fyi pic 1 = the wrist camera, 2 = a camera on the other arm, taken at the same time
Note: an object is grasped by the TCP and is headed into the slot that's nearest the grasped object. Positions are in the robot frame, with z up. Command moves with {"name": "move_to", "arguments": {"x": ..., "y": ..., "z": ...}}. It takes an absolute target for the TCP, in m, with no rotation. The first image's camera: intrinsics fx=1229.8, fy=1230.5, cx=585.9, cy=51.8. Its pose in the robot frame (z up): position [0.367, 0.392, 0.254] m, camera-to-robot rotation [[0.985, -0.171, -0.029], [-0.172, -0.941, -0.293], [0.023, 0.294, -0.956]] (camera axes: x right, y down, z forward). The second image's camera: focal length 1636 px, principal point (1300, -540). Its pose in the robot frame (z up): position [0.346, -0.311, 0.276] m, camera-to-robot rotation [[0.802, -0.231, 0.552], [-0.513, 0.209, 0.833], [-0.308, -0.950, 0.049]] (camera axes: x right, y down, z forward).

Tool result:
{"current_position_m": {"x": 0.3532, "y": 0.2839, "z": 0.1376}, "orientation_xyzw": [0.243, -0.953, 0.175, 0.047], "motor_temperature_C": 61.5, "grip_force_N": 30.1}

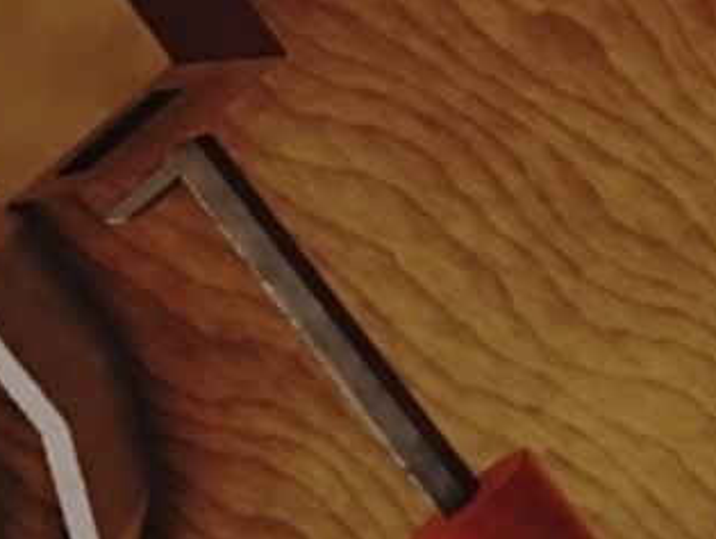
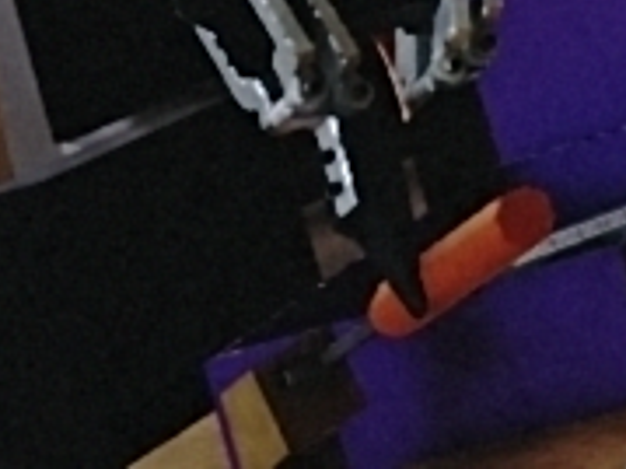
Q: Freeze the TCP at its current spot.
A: {"name": "move_to", "arguments": {"x": 0.3532, "y": 0.2839, "z": 0.1376}}

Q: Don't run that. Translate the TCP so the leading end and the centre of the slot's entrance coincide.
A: {"name": "move_to", "arguments": {"x": 0.3509, "y": 0.2895, "z": 0.1384}}

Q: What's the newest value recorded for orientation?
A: [0.243, -0.953, 0.175, 0.047]
